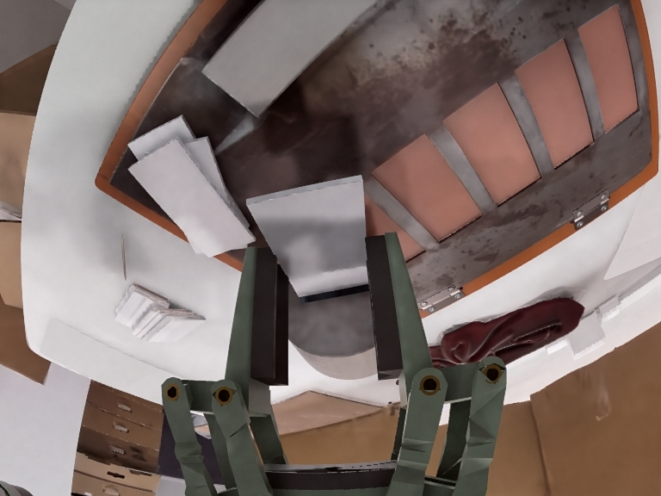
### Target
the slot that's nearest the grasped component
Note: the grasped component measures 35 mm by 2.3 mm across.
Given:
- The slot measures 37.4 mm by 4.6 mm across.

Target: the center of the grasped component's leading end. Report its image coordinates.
[333, 288]
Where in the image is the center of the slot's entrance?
[340, 292]
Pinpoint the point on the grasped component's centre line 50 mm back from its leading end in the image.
[316, 234]
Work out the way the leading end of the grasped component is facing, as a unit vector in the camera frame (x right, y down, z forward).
[0.12, 0.49, 0.86]
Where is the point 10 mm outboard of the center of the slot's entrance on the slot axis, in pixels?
[336, 281]
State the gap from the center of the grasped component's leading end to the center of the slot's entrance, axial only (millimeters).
5.0 mm
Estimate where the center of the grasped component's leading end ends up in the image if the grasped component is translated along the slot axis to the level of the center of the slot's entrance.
[335, 294]
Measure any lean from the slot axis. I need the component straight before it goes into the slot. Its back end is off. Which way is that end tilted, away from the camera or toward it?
Toward the camera.
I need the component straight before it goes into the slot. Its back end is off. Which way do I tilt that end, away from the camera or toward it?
Away from the camera.
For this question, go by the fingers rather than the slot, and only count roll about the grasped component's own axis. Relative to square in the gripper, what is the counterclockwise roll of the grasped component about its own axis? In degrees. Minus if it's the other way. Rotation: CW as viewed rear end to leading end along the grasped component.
+6
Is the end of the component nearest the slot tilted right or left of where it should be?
left
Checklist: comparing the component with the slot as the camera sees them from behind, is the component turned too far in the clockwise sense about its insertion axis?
No
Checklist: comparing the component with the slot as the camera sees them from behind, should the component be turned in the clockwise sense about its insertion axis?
Yes
